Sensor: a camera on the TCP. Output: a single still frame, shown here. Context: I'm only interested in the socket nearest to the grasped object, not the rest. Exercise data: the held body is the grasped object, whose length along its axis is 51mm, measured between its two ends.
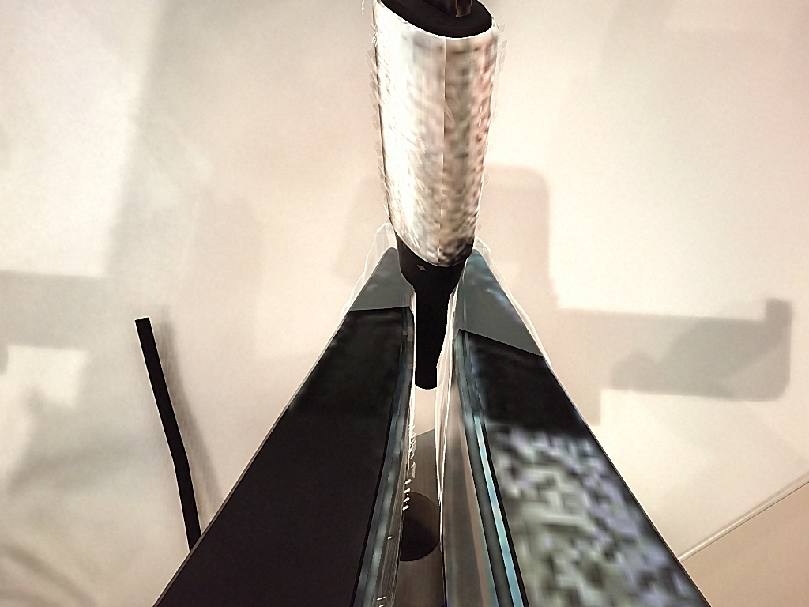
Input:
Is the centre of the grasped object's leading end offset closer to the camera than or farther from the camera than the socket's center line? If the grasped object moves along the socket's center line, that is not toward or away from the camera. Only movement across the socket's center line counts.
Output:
Farther
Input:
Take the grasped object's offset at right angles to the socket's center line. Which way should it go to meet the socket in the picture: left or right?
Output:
Left
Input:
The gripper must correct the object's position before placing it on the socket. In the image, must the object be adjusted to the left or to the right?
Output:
To the left
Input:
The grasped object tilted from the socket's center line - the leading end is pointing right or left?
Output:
Left
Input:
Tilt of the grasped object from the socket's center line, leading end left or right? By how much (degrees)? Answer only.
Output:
2.3 degrees left
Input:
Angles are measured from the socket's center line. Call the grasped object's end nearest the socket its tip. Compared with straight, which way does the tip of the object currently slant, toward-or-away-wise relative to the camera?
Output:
Away from the camera
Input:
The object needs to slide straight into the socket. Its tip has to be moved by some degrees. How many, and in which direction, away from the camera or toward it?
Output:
17.0 degrees, toward the camera.
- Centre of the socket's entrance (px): (405, 524)
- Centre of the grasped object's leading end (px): (427, 375)
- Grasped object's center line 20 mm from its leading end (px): (428, 267)
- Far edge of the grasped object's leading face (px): (425, 360)
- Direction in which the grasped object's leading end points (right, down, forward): [0.03, 0.64, 0.77]
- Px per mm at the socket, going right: 7.3
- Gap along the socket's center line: 19.6 mm
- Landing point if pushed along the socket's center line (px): (436, 474)
